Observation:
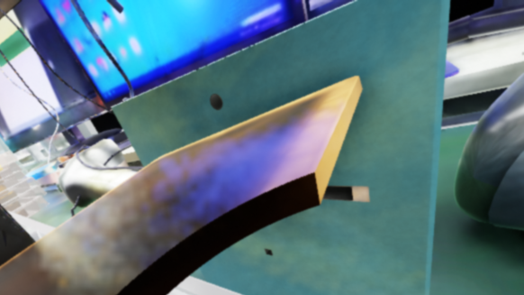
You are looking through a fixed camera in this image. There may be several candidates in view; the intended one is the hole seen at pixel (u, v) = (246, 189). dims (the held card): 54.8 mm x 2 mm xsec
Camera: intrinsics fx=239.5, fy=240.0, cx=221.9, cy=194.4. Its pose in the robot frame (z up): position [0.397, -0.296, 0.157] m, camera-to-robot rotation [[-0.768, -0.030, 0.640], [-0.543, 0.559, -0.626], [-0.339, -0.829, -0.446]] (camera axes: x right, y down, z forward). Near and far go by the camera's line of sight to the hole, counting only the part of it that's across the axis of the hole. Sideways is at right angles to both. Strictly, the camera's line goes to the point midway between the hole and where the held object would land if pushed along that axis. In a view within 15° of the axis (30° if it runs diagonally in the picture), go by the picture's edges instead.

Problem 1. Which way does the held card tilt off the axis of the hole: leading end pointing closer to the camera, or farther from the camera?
Farther
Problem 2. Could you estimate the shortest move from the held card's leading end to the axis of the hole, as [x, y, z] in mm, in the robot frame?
[5.1, -0.2, -19.1]
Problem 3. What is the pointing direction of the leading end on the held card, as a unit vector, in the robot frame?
[0.07, -1.00, 0.00]
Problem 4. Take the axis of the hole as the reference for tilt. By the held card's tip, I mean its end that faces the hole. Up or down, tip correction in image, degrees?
Down 3°
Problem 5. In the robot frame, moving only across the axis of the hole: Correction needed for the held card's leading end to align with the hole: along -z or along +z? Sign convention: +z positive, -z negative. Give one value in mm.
-19.1
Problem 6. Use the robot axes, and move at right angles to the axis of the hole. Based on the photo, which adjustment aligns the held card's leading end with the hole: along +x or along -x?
+x
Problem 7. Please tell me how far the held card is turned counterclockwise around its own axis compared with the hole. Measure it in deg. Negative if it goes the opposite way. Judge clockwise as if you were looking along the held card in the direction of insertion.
9
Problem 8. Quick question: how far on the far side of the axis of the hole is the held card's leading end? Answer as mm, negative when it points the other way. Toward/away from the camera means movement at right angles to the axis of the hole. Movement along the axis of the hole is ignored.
-14.1
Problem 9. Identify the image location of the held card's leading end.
(229, 132)
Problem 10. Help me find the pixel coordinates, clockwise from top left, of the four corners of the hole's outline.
(183, 182), (351, 186), (353, 200), (187, 190)
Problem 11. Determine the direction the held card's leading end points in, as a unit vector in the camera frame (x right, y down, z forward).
[0.49, -0.56, 0.67]
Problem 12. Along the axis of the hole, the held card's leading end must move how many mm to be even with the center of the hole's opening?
4.9 mm
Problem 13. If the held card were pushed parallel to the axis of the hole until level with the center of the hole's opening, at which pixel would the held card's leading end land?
(240, 124)
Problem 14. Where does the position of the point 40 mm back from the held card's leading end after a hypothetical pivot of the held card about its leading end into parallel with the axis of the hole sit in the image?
(62, 253)
